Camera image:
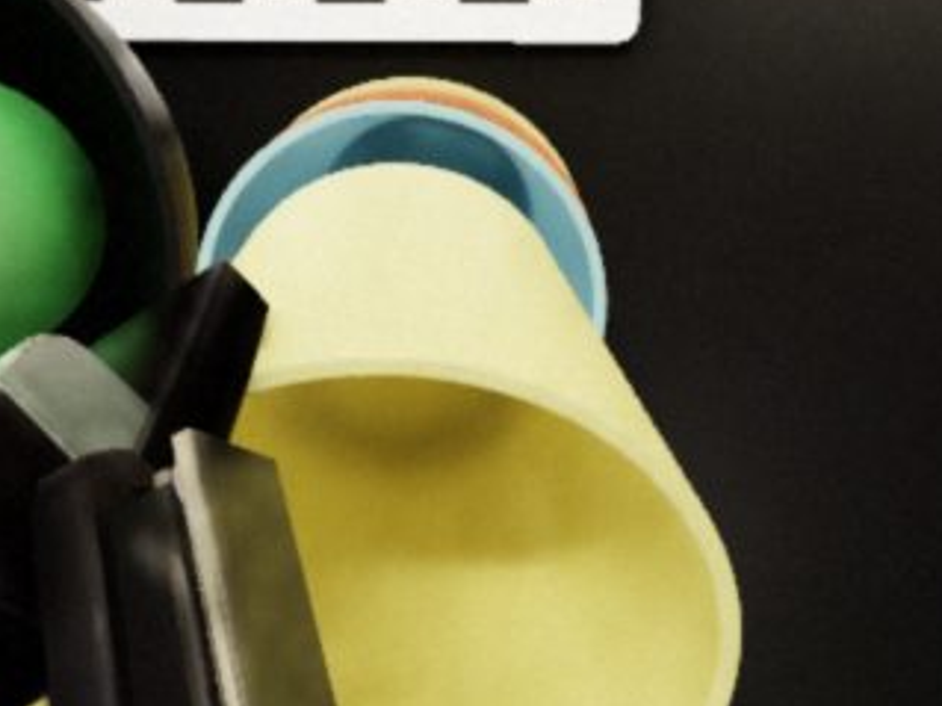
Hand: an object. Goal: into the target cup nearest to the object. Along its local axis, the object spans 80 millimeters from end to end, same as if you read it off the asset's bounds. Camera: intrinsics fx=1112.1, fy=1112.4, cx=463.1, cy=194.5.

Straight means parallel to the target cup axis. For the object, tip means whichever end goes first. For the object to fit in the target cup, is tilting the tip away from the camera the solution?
Yes

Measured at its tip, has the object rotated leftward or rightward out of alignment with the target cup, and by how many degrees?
Leftward, 7°

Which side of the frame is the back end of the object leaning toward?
Right

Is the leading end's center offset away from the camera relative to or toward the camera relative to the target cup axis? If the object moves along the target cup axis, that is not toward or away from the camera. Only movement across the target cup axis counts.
Toward
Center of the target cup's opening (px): (399, 306)
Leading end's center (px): (397, 315)
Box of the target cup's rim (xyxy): [207, 115, 594, 485]
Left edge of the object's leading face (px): (234, 277)
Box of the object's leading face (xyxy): [231, 162, 560, 452]
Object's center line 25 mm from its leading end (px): (393, 392)
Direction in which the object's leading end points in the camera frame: [-0.03, -0.38, 0.93]
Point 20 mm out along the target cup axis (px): (389, 341)
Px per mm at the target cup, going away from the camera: 5.1
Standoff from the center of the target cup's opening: 15 mm
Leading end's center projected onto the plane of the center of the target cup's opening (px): (404, 290)
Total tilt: 11°
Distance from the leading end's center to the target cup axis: 3 mm
